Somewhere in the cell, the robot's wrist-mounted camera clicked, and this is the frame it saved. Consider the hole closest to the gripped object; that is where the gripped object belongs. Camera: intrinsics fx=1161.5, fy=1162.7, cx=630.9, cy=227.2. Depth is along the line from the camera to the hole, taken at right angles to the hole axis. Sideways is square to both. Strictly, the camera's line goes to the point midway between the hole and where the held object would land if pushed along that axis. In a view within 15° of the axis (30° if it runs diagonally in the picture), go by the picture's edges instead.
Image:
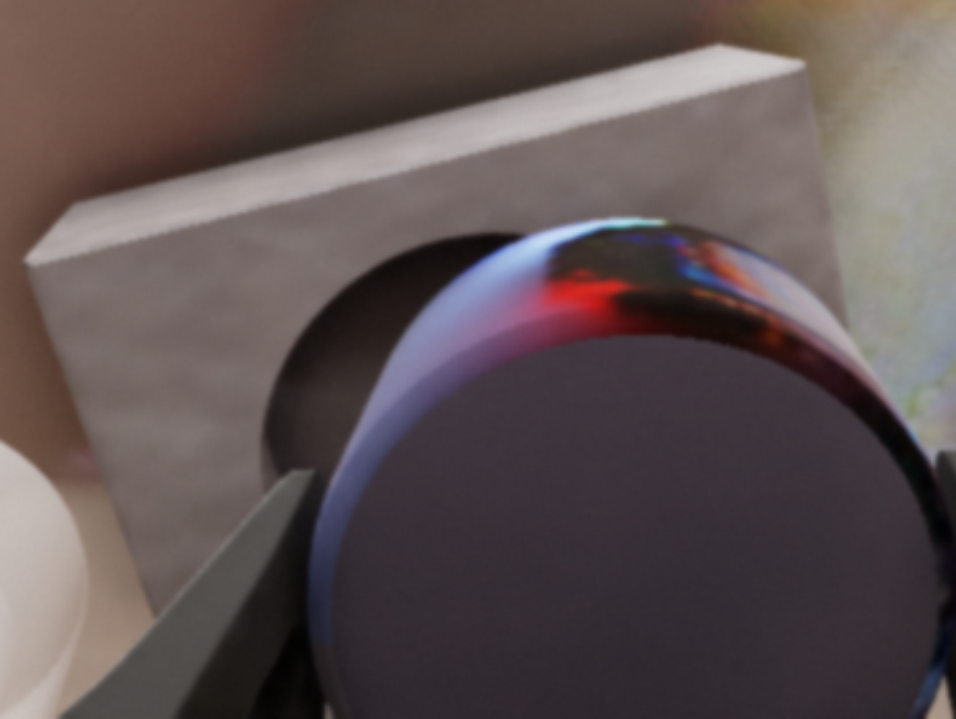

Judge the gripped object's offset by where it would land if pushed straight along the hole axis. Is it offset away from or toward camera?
Toward
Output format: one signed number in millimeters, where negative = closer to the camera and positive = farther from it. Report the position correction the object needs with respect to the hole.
3.1
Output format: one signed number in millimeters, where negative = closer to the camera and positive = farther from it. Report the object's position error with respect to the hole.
-3.1
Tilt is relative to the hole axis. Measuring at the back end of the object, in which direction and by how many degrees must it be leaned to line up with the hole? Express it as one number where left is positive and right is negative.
-13°
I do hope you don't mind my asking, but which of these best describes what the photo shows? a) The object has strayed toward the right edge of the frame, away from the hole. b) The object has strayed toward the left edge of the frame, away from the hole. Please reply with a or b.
a
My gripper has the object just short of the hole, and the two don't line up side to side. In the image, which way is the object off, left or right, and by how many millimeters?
Right, 14.7 mm
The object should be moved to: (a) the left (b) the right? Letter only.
a
